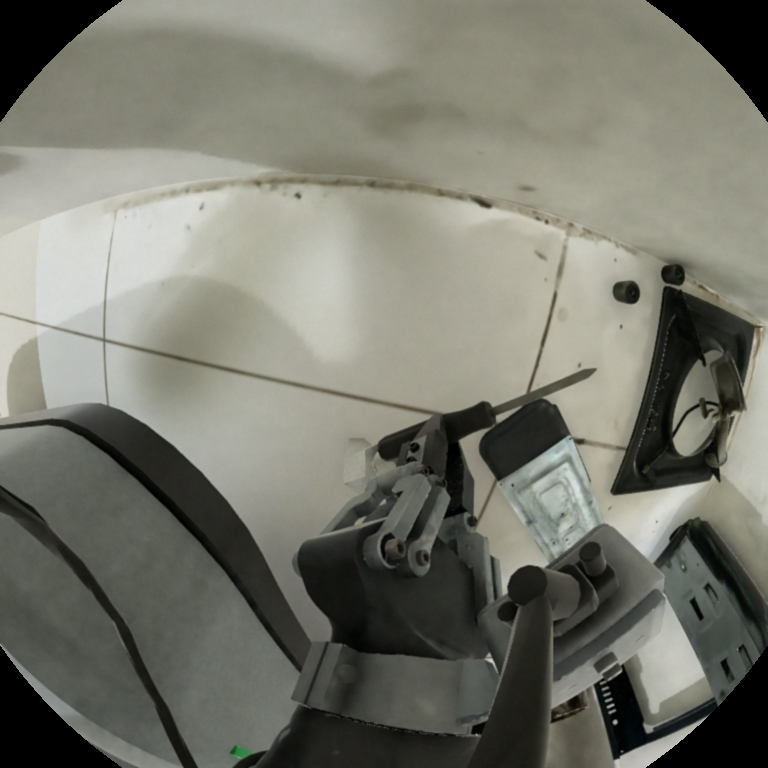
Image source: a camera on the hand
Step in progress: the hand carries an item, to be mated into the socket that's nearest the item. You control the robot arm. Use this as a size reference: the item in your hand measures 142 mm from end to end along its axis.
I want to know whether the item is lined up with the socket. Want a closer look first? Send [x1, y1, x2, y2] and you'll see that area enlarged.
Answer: [350, 370, 490, 510]
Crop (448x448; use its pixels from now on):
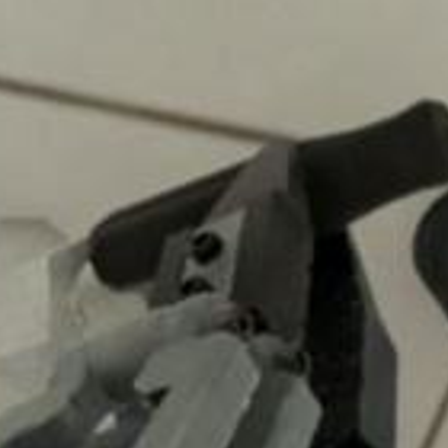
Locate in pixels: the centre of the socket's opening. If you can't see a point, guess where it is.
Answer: x=109, y=305
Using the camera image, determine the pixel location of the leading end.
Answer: x=109, y=258
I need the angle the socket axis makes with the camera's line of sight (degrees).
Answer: 40
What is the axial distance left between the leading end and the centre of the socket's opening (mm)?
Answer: 2.4
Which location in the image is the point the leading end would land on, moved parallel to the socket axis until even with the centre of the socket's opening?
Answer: x=102, y=261
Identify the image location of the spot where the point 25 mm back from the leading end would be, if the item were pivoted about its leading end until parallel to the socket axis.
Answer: x=186, y=225
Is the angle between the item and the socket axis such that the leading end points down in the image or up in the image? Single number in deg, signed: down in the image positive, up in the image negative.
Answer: -3
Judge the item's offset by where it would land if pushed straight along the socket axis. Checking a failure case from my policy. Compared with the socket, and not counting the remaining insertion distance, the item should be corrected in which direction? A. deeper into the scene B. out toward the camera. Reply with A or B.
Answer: B
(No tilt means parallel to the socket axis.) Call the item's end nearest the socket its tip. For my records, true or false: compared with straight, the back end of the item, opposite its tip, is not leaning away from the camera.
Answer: False
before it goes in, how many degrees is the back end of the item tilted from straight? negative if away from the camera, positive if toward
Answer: -10°
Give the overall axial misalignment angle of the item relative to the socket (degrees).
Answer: 10
